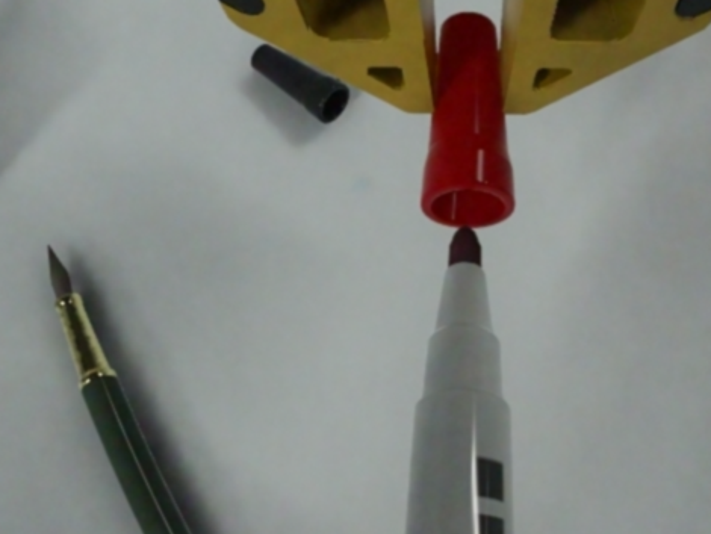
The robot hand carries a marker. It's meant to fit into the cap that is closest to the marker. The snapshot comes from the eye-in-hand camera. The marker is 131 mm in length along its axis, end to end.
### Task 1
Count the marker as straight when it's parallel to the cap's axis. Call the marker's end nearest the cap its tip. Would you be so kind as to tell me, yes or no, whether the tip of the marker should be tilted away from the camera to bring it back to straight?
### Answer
No
